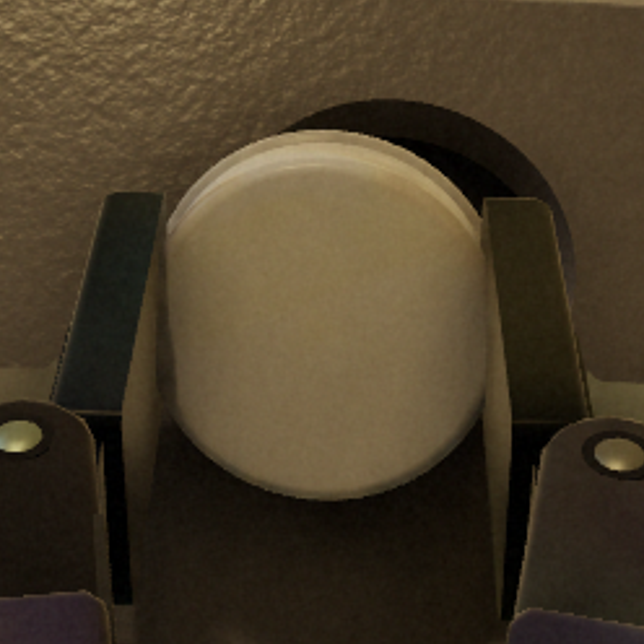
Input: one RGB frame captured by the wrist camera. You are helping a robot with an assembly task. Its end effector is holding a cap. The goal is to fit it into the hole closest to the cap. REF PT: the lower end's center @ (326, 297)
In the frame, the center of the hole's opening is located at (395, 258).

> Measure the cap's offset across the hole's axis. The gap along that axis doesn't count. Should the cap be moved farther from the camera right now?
Yes
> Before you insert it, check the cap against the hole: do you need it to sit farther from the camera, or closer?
Farther
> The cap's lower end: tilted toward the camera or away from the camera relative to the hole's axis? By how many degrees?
Away, 25°
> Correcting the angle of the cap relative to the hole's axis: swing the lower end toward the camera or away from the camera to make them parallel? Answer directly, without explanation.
Toward
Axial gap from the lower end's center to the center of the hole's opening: 8.3 mm
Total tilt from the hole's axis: 25°
